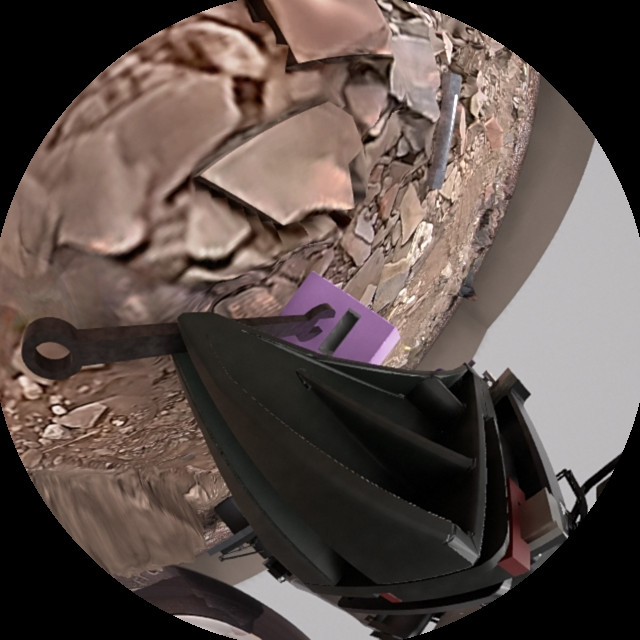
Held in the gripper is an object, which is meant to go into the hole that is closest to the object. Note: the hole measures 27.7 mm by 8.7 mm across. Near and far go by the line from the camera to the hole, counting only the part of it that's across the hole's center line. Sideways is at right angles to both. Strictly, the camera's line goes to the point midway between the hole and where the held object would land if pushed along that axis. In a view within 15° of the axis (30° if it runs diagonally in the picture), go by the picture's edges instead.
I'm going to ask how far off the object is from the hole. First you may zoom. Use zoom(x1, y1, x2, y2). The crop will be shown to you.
zoom(240, 210, 420, 390)
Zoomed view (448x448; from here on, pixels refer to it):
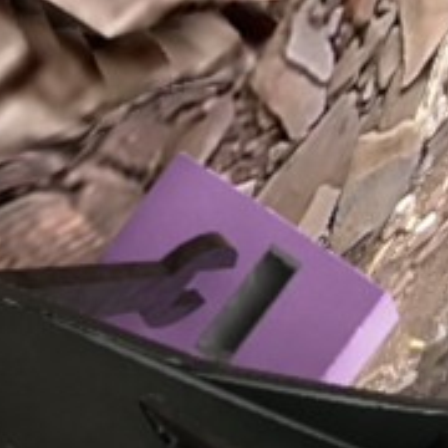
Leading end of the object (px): [214, 278]
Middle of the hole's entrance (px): [247, 306]
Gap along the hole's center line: 15.2 mm
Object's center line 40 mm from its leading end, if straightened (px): [115, 218]
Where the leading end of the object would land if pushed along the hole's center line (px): [238, 293]
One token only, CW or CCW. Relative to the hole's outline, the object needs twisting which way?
CCW
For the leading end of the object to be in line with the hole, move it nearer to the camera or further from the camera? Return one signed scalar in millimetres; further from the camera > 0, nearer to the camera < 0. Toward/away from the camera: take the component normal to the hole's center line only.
-3.6
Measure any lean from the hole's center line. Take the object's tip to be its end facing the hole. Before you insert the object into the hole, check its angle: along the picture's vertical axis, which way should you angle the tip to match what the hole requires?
Down
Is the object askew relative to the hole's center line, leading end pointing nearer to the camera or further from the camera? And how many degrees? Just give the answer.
Nearer, 1 degree
